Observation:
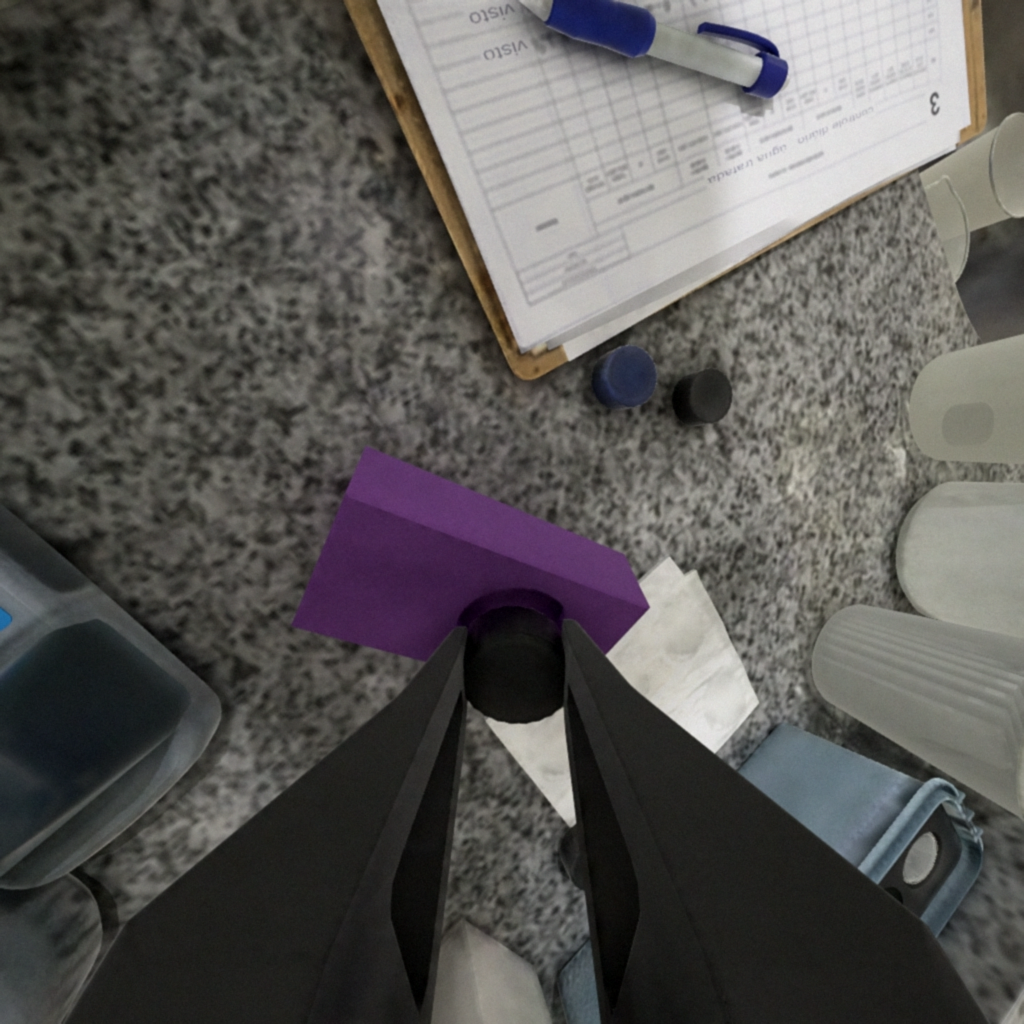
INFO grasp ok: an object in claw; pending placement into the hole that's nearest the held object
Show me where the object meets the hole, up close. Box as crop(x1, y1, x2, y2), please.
crop(390, 480, 630, 720)
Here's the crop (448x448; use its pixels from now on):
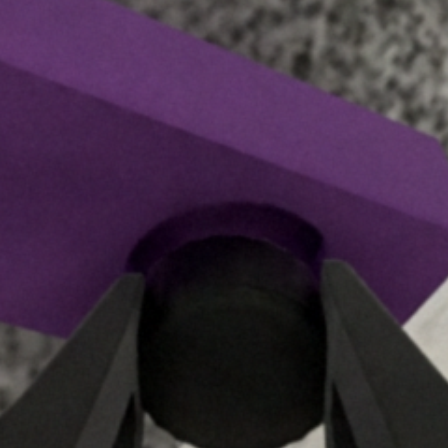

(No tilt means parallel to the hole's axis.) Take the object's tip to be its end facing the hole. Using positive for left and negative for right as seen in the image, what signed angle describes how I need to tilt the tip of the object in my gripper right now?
4.1°

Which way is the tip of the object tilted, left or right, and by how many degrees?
Right, 4.1 degrees

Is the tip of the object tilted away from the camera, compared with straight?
Yes

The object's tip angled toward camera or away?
away

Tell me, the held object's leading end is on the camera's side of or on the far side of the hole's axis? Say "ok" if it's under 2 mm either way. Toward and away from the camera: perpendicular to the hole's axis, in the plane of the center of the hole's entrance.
ok
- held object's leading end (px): [232, 313]
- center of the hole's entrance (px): [229, 278]
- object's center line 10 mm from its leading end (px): [232, 362]
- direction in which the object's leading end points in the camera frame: [0.00, -0.34, 0.94]
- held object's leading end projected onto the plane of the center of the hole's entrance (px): [226, 271]
